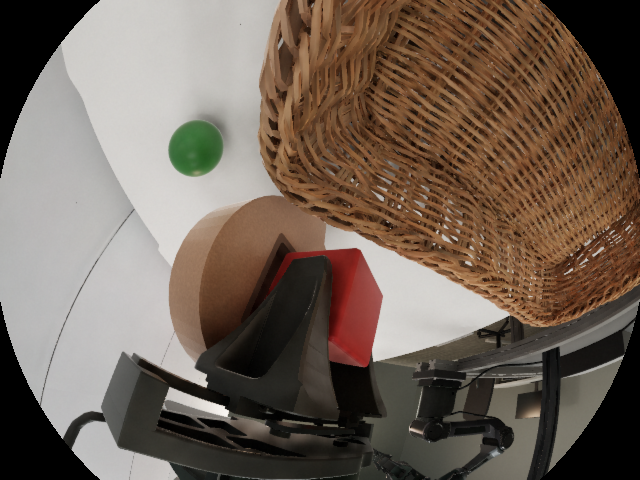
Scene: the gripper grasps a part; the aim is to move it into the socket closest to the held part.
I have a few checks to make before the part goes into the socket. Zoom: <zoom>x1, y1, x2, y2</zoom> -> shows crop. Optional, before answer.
<zoom>210, 140, 440, 370</zoom>
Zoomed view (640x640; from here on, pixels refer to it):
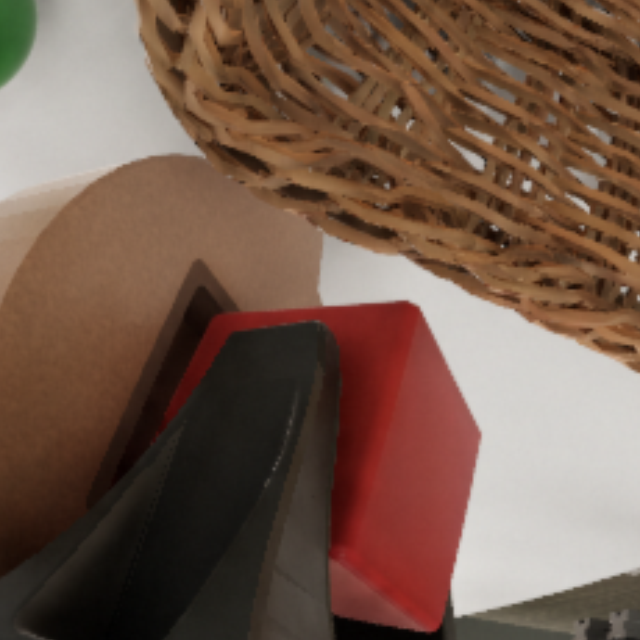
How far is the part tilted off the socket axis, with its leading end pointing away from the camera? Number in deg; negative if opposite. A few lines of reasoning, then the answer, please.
Leading end at (229, 461)
30 mm back along its center line: (344, 471)
If it were straight, that would be at (349, 475)
The difference has a component of 4.9 px towards the camera
At about 1.98 px/mm, that's 4.9 / 1.98 = 2.5 mm
Its tail end leans asin(2.5 / 30) = 5° that way, so its leading end points away from the camera
=> 5
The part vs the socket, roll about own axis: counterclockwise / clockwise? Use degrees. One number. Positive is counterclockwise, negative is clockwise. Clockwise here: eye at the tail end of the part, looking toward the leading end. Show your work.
Across its leading end, its midline runs from (189, 558) to (265, 375)
Matched to the socket, that would run from (193, 561) to (261, 371)
So it's rolled about 4° clockwise
=> -4
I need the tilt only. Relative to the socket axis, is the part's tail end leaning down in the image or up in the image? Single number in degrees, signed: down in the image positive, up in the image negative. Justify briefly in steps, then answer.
Leading end at (229, 461)
30 mm back along its center line: (344, 471)
If it were straight, that would be at (349, 475)
The difference has a component of 3.0 px up in the image
At about 4.83 px/mm, that's 3.0 / 4.83 = 0.6 mm
Its tail end leans asin(0.6 / 30) = 1° that way, so its leading end points down in the image
=> -1
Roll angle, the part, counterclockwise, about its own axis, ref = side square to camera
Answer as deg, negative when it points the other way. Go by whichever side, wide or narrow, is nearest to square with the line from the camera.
-25
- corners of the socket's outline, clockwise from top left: (199, 280), (294, 398), (237, 576), (105, 497)
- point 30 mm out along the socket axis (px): (334, 450)
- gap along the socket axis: 3.9 mm
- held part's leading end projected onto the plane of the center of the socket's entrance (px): (215, 460)
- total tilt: 5°
